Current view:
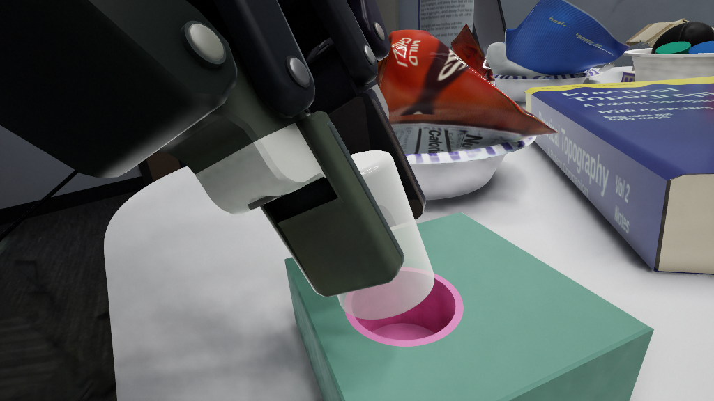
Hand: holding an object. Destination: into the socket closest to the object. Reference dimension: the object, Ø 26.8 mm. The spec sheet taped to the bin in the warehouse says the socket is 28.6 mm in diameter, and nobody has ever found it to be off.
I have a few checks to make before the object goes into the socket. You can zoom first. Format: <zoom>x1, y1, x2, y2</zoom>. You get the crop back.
<zoom>290, 131, 560, 401</zoom>
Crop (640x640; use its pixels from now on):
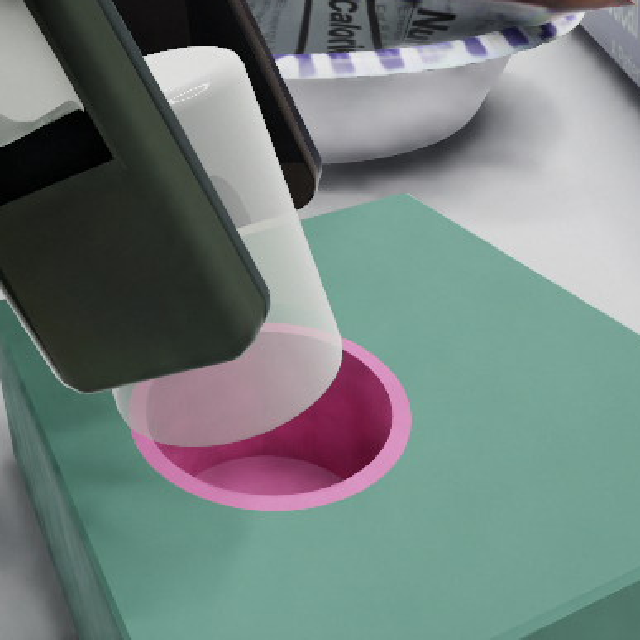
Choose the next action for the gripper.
Swing the object's upper end 13° right and 3° towards the camera, pivoting on its lower end. Move the object 4.4 mm right. Then slide it straight in.
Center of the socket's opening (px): [266, 402]
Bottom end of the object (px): [227, 367]
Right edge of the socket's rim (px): [390, 401]
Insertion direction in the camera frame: [0.07, 0.91, 0.40]
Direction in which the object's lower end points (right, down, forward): [0.29, 0.90, 0.33]
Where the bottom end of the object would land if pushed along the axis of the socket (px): [229, 403]
